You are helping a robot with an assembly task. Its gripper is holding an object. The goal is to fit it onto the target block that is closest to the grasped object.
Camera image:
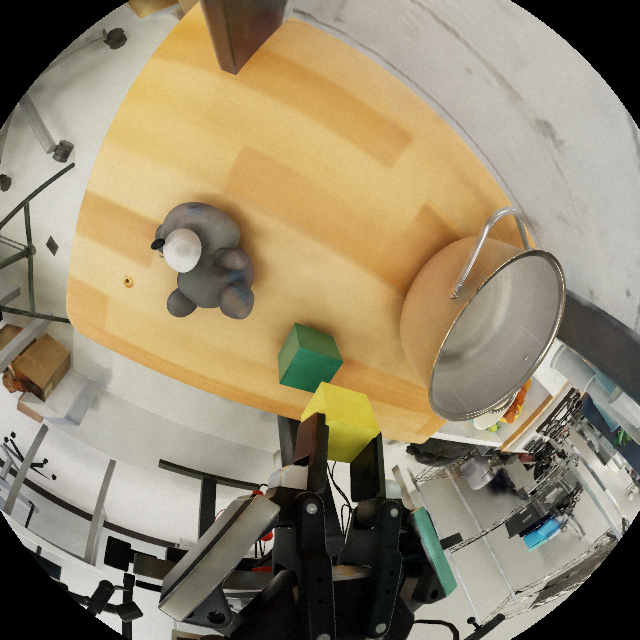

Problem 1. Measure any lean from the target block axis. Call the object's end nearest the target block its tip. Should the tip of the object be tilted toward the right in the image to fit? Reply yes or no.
no

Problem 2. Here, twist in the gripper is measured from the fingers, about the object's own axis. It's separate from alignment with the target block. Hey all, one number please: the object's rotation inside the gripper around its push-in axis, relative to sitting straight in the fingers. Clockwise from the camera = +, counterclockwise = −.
-2°

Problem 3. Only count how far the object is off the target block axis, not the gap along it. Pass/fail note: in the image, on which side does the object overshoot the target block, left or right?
Right

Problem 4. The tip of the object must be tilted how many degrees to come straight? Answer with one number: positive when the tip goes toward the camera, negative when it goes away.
+6°

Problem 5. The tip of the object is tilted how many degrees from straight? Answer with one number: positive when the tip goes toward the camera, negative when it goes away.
-6°

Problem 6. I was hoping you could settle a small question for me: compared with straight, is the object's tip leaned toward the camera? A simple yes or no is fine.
No

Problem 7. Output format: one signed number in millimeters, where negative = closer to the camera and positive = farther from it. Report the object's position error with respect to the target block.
13.6
